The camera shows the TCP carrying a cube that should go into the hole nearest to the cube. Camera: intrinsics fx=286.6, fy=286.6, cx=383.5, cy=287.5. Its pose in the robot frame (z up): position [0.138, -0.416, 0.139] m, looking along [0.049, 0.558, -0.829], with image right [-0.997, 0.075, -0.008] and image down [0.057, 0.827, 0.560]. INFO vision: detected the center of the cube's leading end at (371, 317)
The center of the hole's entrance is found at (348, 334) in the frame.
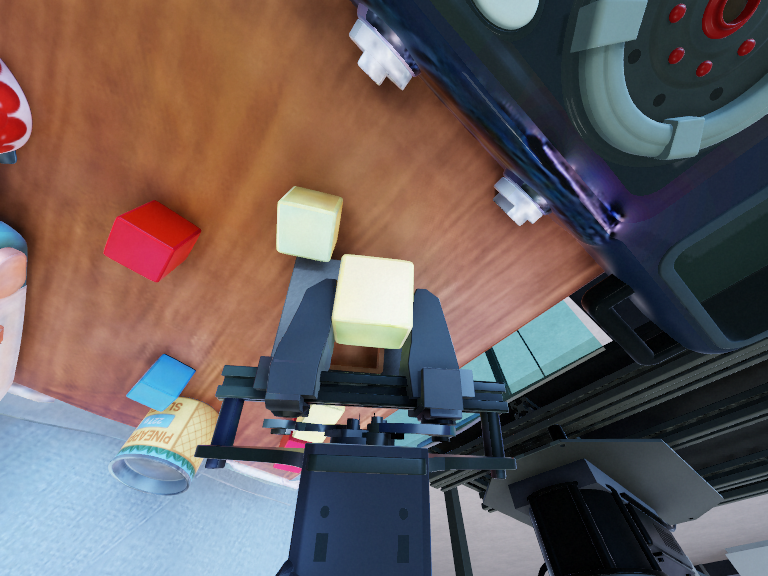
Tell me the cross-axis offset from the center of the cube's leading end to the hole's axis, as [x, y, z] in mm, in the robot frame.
[10.3, -0.5, 2.8]

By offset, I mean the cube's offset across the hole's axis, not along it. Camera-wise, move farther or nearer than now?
Nearer

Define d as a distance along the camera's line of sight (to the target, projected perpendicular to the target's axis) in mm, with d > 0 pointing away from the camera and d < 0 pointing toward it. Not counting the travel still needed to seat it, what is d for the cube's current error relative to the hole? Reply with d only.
2.7

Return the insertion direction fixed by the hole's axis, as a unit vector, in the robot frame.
[0.16, 0.88, -0.45]

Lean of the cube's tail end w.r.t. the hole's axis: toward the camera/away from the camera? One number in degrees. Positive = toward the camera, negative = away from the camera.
1

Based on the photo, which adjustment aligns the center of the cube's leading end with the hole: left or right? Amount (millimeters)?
left, 10.4 mm

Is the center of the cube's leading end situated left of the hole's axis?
no

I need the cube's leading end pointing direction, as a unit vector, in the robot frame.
[0.16, 0.87, -0.46]

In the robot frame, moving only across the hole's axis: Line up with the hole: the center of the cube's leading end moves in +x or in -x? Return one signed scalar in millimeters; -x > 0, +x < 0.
-10.3
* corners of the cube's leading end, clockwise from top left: (343, 286), (403, 292), (400, 350), (335, 344)
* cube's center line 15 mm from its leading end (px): (372, 303)
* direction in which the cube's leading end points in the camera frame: [-0.09, 0.47, 0.88]
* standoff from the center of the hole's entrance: 17.6 mm
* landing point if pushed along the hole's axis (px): (369, 330)
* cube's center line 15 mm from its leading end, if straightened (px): (373, 303)
